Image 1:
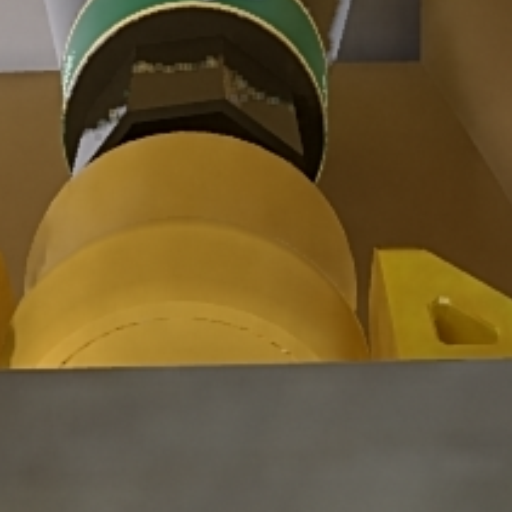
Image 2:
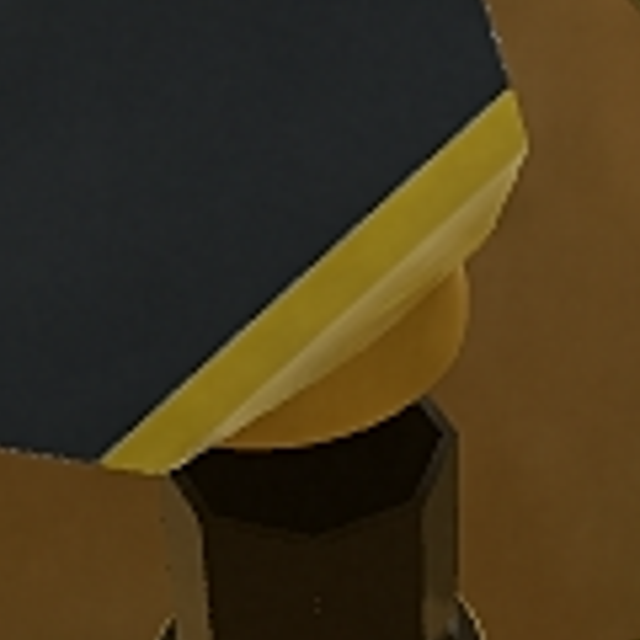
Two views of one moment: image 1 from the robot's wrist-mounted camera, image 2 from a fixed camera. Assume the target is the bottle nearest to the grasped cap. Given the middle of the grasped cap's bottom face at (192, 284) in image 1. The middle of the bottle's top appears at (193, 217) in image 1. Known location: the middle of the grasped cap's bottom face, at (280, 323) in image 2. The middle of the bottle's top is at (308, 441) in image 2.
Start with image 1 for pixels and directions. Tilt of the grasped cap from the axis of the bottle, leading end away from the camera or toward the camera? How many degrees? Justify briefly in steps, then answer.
Leading end at (192, 284)
10 mm back along its center line: (190, 328)
If it were straight, that would be at (191, 323)
The difference has a component of 5.3 px away from the camera
At about 9.28 px/mm, that's 5.3 / 9.28 = 0.6 mm
Its rear end leans asin(0.6 / 10) = 3° that way, so its leading end points toward the camera
=> toward, 3 degrees

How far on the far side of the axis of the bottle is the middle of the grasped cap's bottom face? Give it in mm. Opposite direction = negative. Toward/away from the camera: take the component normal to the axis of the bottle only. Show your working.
Image 1: leading end at (192, 284), bottle at (193, 217)
Image 2: leading end at (280, 323), bottle at (308, 441)
Let g be the gap along the axis, d the offset away from image 1's camera, and s the offset to the right in image 1
s ≈ 0.0 mm
In image 1 it looks 7.0 mm out along the axis: 0.34 g + 0.94 d = 7.0
In image 2 it looks 10.8 mm out along the axis: 0.75 g - 0.15 d - 0.65 s = 10.8
Solving: g = 14.8 mm, d = 2.1 mm
=> 2.1
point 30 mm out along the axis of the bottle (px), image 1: (191, 325)
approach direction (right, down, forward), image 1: [-0.07, -0.42, 0.90]
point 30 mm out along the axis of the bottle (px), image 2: (295, 182)
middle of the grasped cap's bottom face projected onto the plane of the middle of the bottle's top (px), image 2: (287, 446)
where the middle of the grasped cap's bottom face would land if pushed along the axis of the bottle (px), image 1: (193, 234)
